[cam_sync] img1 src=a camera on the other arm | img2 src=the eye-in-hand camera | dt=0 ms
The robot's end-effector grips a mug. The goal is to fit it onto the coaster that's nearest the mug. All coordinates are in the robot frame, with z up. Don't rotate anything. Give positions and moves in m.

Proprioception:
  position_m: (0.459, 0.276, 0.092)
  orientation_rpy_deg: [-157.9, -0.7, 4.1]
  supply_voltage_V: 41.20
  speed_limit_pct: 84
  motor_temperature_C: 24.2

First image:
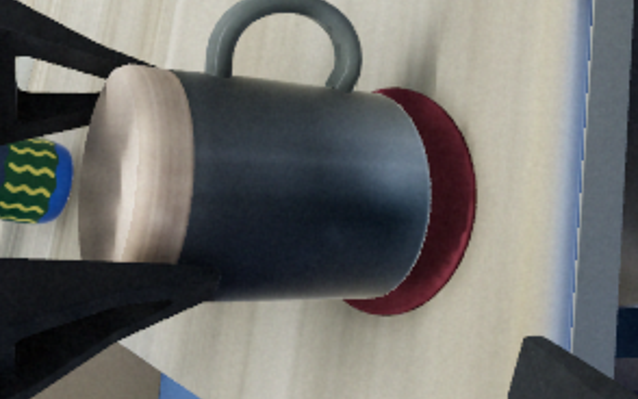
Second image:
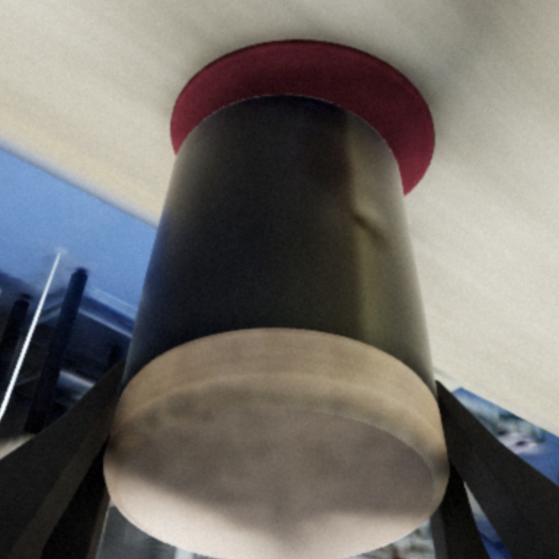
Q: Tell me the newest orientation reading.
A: [-157.9, -0.7, 4.1]
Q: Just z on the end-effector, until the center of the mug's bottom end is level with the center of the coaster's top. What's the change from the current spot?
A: (0.000, 0.000, -0.015)
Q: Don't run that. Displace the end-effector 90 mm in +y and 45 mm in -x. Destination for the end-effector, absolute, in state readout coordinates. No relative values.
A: (0.414, 0.366, 0.092)
